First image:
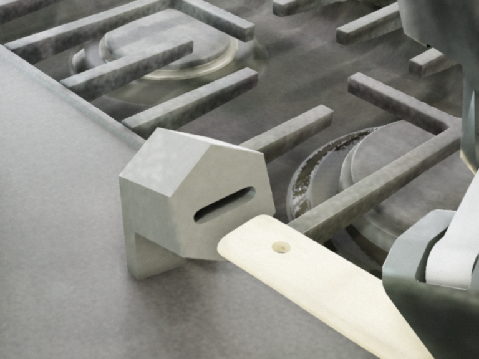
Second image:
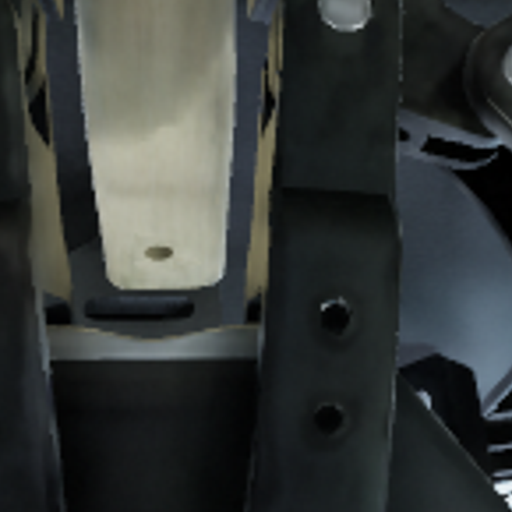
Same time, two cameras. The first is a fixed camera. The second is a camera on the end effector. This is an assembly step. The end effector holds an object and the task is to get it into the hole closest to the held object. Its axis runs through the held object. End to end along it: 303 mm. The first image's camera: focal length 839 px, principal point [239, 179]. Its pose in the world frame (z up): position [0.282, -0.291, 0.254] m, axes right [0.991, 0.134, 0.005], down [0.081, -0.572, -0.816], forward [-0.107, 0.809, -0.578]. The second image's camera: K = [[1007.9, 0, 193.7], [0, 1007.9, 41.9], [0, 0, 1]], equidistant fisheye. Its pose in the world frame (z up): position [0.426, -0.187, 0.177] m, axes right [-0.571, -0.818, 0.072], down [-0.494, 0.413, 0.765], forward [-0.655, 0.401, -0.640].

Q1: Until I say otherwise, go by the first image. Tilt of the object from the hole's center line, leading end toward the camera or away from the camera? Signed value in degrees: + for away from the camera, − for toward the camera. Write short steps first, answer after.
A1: If it were straight, the object would be seen about 38° from end-on
It's seen about 58° from end-on
Its tail end leans 58 - 38 = 20° away from the camera, so its leading end points toward the camera
Final answer: -20
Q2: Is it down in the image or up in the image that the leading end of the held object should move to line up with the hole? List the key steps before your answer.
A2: Leading end at [239, 231], hole at [225, 204]
Gap along the axis ≈ 13.5 mm
Pushed straight in, it lands at [218, 222]
Its miss has a component of 18.7 px down in the image
Scale that way ≈ 2.79 px/mm
Offset = 18.7 / 2.79 = 6.7 mm
Final answer: Up
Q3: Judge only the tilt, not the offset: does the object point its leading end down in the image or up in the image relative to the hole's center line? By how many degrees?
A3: Up, 7 degrees
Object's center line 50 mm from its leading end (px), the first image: [357, 301]
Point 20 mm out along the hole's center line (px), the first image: [258, 217]
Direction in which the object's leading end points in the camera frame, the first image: [-0.73, -0.40, 0.55]
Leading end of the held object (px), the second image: [165, 279]
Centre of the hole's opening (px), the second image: [139, 308]
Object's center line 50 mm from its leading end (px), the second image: [160, 160]
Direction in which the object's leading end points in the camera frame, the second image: [0.00, 0.65, 0.76]
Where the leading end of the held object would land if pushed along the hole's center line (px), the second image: [156, 288]
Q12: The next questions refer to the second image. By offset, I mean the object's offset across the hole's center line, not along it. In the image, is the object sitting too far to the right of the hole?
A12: Yes
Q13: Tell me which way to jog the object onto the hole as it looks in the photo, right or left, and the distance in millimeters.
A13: Left, 4.2 millimeters
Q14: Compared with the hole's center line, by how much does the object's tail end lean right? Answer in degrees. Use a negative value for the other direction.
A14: -11
